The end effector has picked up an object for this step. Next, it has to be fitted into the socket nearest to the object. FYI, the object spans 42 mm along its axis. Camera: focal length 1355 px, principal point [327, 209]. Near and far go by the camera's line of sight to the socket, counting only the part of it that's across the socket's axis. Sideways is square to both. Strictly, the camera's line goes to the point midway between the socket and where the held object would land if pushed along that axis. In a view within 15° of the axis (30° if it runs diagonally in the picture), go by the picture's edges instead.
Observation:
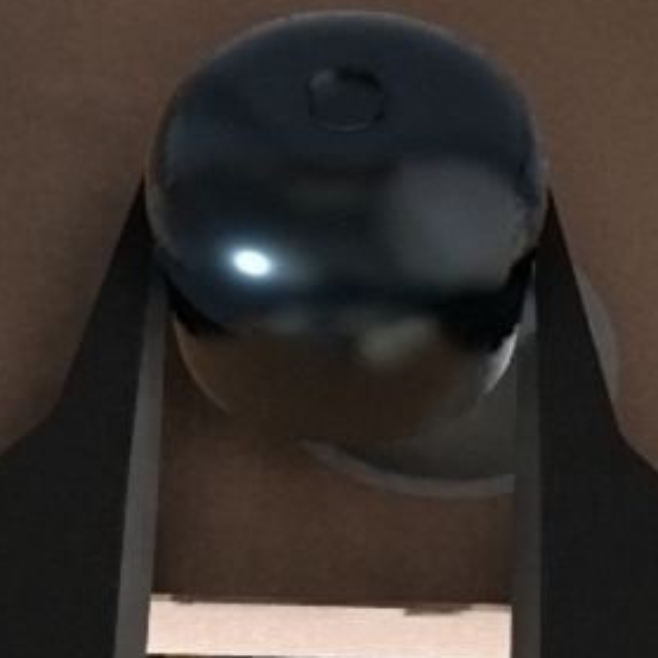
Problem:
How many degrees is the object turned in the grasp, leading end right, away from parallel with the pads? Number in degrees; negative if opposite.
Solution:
1

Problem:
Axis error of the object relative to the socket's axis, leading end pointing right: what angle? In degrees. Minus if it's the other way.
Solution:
8

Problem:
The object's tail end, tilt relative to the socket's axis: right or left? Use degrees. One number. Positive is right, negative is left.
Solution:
-8

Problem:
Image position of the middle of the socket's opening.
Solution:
[439, 345]

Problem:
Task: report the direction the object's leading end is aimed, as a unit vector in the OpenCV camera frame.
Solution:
[0.01, 0.49, 0.87]

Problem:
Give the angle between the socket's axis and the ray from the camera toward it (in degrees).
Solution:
26

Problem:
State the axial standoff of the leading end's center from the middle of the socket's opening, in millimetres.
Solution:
7.7

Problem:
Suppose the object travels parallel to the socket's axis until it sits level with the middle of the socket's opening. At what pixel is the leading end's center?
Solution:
[336, 337]

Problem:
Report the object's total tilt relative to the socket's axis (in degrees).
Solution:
8

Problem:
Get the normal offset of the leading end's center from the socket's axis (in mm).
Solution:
11.9
